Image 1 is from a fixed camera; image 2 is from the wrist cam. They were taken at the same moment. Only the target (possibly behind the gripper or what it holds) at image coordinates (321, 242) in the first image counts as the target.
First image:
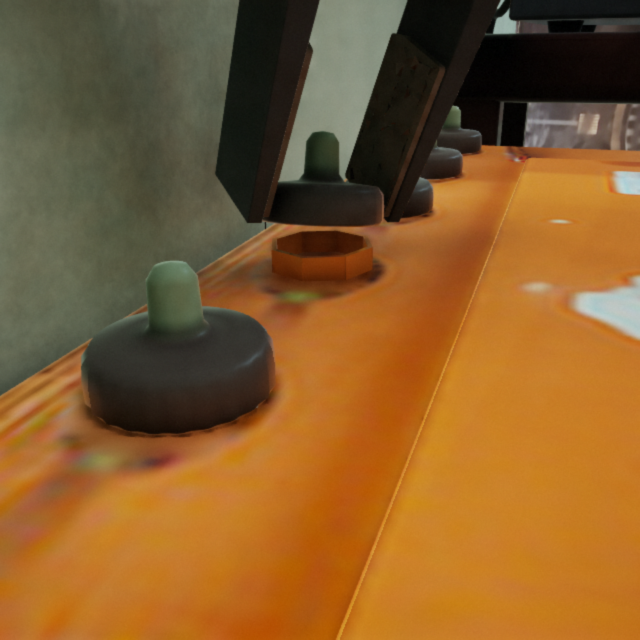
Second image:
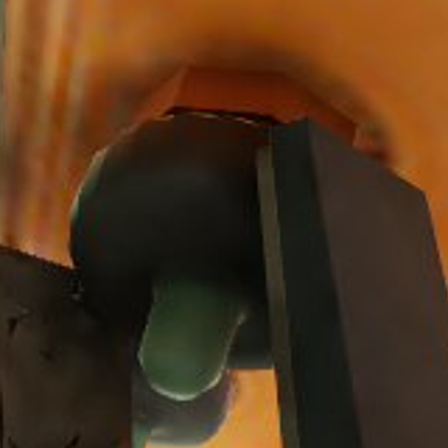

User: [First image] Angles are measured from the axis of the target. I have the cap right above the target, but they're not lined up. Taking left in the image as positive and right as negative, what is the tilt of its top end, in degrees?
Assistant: -3°

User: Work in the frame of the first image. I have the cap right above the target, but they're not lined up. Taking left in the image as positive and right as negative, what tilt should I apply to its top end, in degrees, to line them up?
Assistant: 3°

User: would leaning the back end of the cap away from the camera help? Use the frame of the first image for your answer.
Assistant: no

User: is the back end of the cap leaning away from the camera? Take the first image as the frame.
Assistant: yes

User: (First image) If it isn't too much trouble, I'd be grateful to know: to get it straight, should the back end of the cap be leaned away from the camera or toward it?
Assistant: Toward
